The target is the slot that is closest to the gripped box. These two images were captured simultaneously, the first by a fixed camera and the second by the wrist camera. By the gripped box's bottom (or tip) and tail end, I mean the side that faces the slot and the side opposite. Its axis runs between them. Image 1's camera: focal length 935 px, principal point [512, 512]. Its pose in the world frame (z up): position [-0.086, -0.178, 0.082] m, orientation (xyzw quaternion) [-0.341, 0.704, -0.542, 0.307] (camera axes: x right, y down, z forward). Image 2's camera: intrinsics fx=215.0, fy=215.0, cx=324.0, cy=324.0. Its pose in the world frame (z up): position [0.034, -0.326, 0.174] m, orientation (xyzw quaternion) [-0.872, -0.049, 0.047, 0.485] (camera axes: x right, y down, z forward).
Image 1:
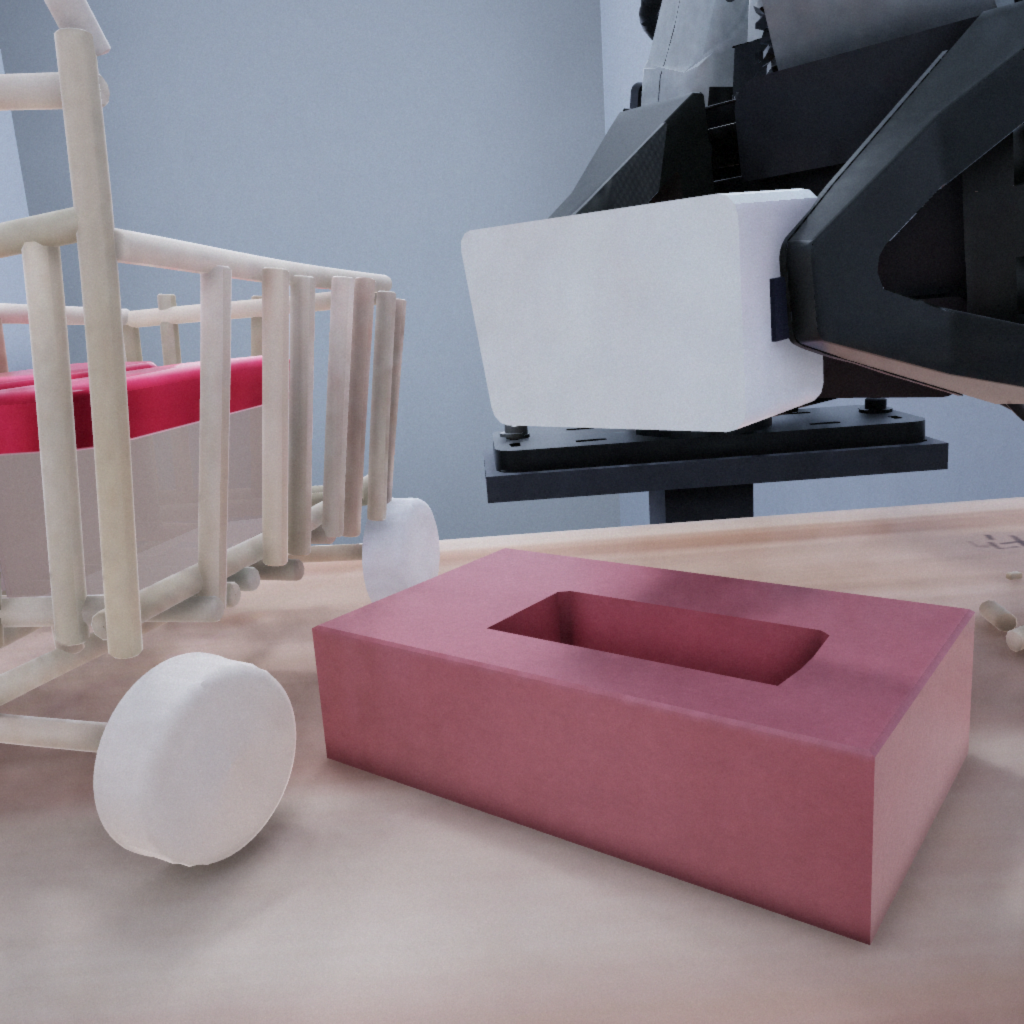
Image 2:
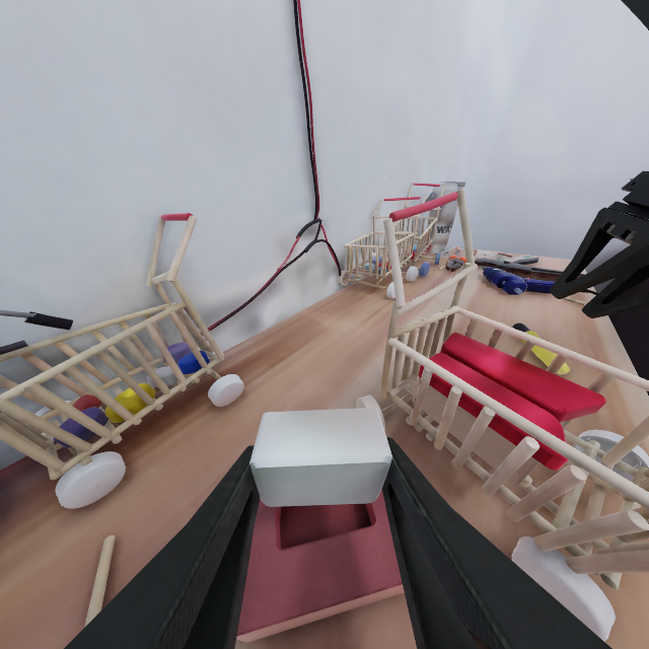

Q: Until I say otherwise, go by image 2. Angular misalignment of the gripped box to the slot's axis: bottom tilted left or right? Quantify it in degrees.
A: 0.5° left
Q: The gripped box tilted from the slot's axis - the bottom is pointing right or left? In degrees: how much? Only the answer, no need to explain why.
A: 0.5° left
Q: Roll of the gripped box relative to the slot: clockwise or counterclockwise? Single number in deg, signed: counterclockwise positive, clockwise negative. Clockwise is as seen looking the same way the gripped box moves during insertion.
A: -9.0
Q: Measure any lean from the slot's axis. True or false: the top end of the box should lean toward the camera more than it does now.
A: True
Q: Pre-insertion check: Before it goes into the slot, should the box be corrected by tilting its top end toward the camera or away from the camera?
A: Its top end should be tilted 3.5° toward the camera.
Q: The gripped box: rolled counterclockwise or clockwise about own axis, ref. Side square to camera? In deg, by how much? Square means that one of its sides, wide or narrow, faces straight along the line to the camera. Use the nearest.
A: 3.7° clockwise
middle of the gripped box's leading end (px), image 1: [647, 417]
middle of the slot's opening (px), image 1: [655, 630]
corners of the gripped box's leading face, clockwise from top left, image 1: [495, 424], [582, 400], [818, 409], [736, 440]
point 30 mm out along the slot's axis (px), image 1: [649, 452]
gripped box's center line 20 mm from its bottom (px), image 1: [638, 288]
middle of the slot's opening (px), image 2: [323, 508]
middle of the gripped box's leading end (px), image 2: [321, 477]
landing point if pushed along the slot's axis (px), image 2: [324, 508]
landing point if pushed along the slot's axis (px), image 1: [654, 630]
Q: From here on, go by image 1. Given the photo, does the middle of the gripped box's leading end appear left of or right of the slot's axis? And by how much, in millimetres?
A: 0.1 mm left
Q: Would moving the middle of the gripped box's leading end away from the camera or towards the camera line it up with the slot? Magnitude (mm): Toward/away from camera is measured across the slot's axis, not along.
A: 0.2 mm towards
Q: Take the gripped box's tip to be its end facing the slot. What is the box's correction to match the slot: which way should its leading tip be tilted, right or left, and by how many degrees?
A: Left, 2.3 degrees
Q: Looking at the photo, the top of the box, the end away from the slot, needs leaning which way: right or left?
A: right
